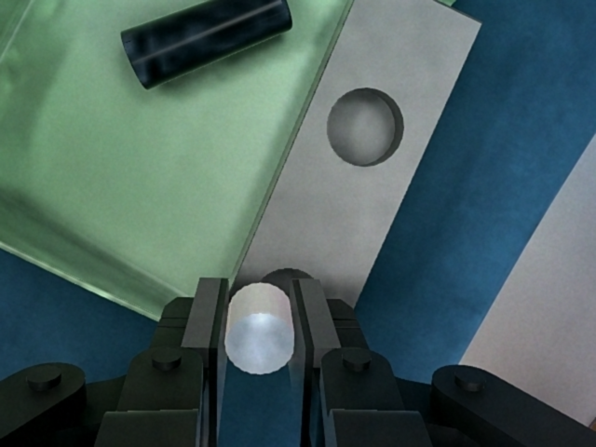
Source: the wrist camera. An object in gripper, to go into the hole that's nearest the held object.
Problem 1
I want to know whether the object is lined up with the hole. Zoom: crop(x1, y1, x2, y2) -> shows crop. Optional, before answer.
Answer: crop(150, 210, 350, 410)
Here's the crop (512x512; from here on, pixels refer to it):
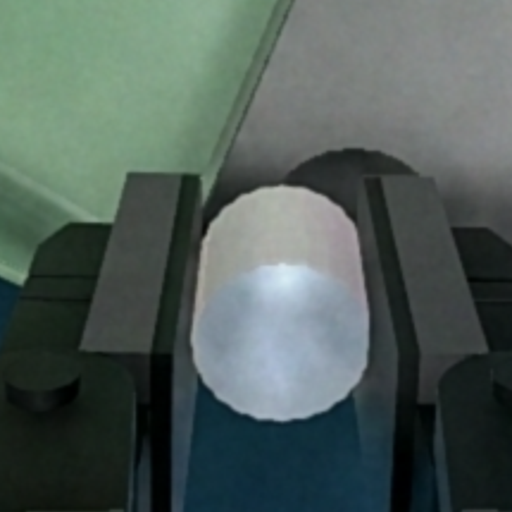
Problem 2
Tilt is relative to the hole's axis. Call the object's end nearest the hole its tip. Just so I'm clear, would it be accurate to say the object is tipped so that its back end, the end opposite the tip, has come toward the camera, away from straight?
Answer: No
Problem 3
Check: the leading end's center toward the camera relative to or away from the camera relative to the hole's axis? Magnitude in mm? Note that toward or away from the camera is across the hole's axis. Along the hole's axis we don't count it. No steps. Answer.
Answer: toward, 0.7 mm
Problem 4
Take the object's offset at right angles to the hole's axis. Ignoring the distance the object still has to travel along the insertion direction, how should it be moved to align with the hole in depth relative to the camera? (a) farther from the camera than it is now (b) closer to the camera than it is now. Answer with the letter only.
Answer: a
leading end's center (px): [282, 259]
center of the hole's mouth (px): [352, 243]
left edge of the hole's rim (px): [255, 253]
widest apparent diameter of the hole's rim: 194 px
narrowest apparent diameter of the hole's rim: 187 px
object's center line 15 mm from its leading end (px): [282, 337]
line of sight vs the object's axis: 26°
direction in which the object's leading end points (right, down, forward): [-0.06, -0.31, 0.95]
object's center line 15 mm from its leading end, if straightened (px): [283, 310]
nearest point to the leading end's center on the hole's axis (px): [355, 259]
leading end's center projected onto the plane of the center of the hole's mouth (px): [282, 243]
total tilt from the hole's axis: 10°
